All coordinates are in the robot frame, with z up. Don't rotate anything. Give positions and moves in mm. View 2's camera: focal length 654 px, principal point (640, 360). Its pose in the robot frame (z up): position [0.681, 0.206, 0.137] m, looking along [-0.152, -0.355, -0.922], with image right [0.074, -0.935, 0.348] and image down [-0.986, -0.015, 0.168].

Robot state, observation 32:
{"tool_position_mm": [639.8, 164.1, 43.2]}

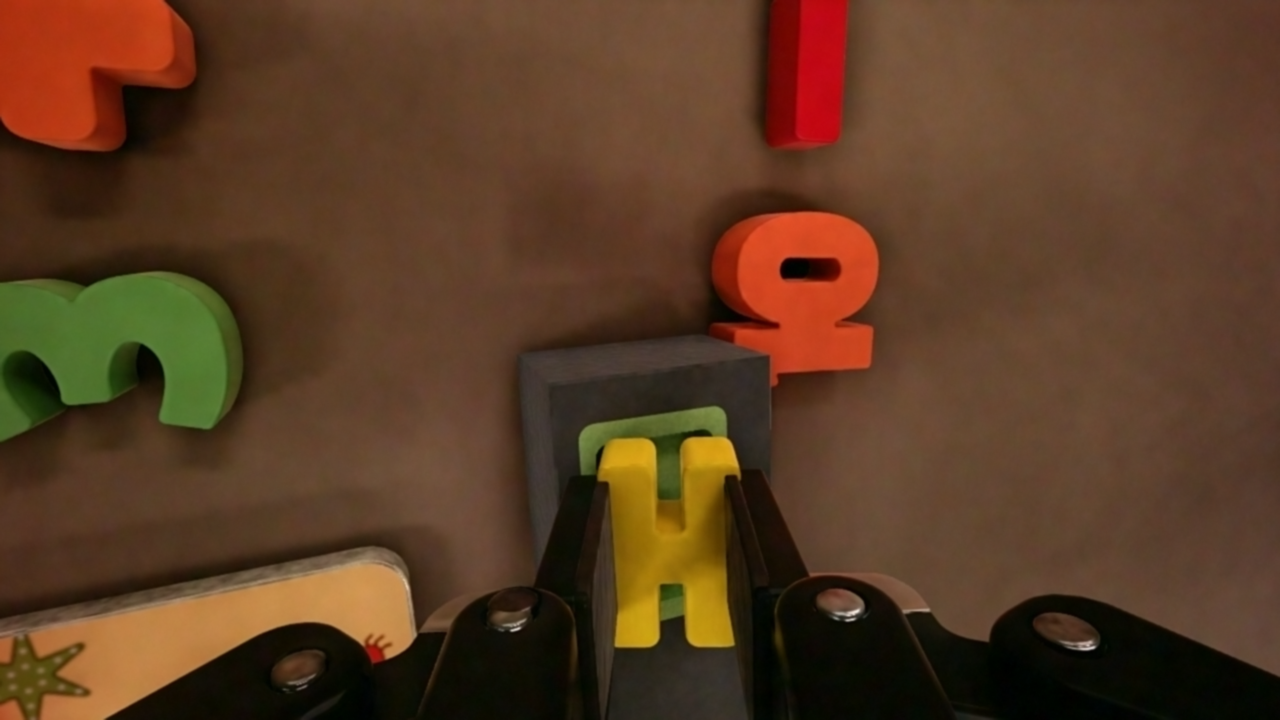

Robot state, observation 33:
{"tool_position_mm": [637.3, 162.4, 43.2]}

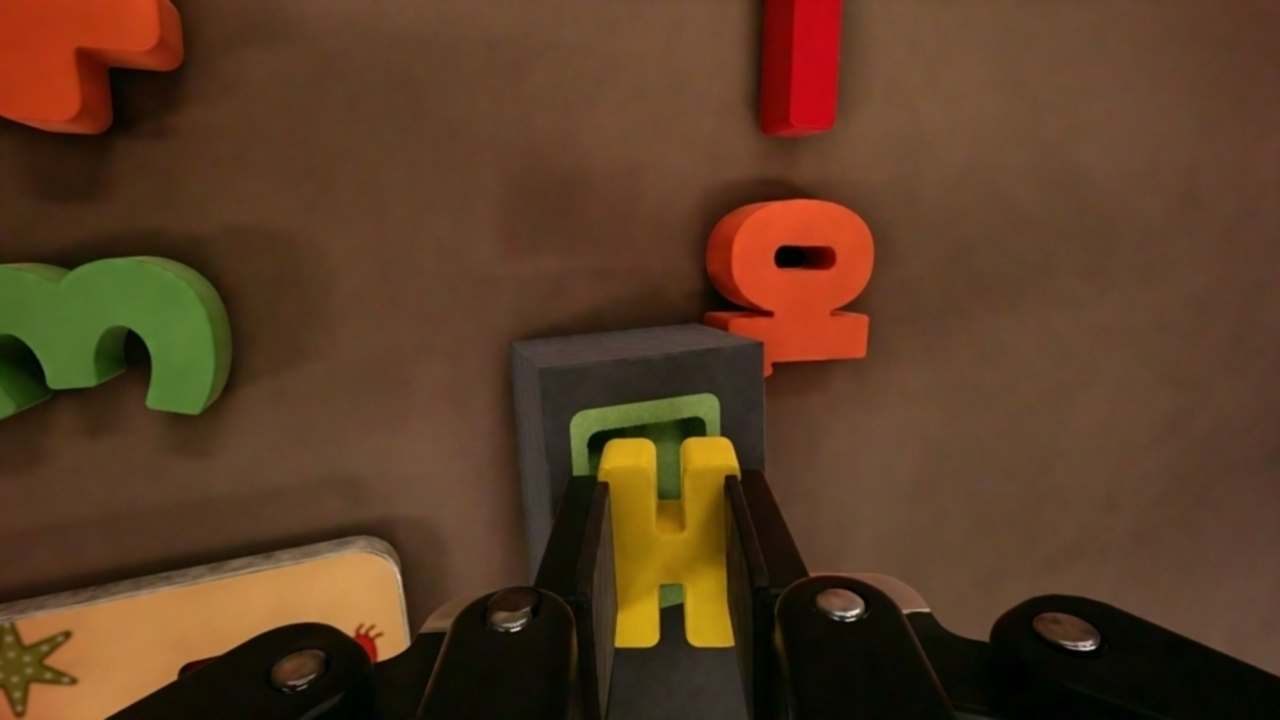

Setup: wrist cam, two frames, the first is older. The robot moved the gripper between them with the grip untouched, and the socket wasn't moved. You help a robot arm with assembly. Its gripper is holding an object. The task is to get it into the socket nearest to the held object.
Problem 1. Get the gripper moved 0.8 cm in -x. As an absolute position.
[629.3, 162.4, 43.2]
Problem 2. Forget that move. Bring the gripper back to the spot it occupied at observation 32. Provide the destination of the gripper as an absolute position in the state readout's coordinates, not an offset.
[639.8, 164.1, 43.2]
